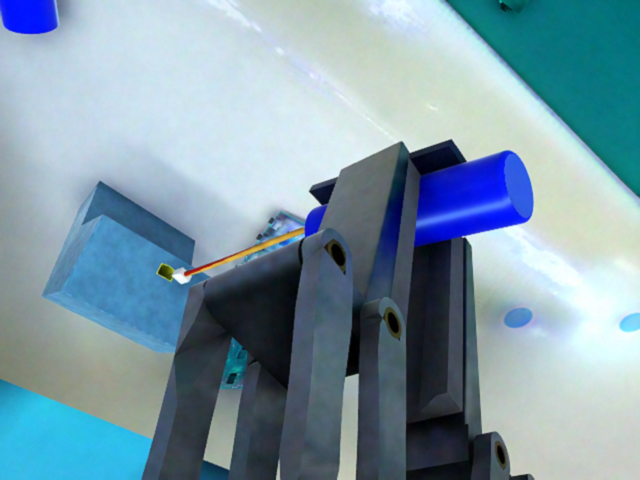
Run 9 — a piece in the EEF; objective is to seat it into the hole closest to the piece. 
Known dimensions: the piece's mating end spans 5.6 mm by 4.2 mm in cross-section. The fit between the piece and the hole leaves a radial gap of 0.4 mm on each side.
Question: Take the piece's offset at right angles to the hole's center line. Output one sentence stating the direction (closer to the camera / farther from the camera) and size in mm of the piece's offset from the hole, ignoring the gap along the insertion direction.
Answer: The piece is 1.7 mm farther from the camera.
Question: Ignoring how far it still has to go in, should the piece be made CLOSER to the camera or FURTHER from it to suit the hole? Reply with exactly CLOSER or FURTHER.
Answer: CLOSER
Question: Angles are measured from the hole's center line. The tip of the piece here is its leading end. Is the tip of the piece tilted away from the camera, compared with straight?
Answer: No
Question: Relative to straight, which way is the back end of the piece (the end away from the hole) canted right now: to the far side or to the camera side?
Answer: Far side
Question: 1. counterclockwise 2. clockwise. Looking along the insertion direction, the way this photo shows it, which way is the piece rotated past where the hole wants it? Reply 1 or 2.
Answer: 2
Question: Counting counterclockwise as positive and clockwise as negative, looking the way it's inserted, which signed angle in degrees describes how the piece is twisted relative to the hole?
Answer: -10°
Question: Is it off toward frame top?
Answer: No
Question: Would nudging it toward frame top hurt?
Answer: No
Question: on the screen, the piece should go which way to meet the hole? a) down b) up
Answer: b
